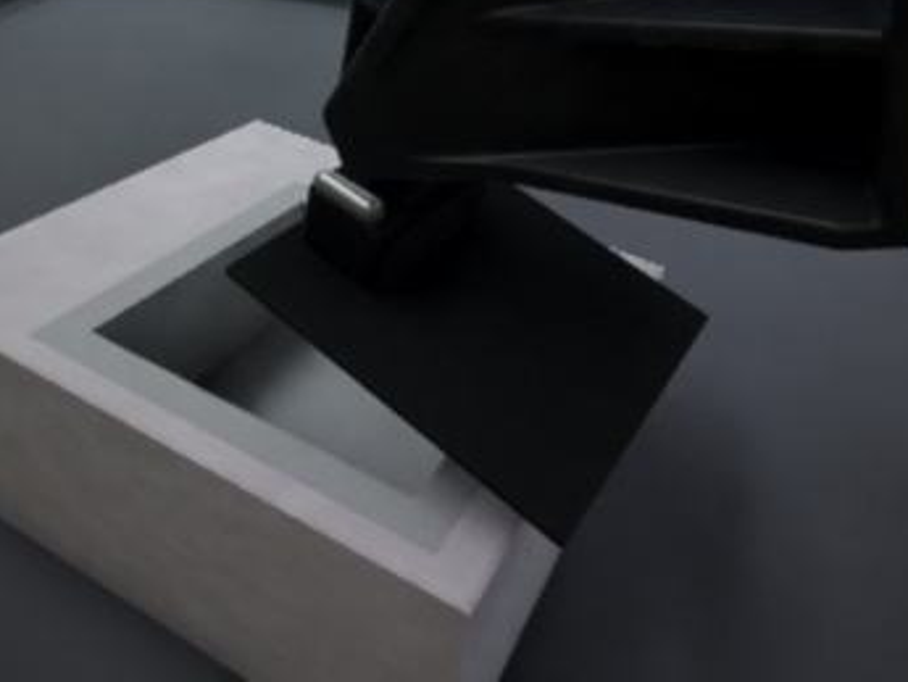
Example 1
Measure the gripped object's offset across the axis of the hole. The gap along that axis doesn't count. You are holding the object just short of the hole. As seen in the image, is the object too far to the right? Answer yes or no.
Yes

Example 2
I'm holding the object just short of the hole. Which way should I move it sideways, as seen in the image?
Left.

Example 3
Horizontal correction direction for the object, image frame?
left

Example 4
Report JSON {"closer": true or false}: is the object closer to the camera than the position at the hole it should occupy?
{"closer": true}

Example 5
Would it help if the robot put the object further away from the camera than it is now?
Yes

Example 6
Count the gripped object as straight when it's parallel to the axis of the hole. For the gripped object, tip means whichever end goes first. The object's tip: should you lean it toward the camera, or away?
toward

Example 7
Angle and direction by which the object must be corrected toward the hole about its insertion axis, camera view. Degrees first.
6.0° counterclockwise

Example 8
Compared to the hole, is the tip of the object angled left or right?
Left.

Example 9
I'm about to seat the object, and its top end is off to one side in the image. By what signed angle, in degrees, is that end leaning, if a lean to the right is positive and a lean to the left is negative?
7.8°
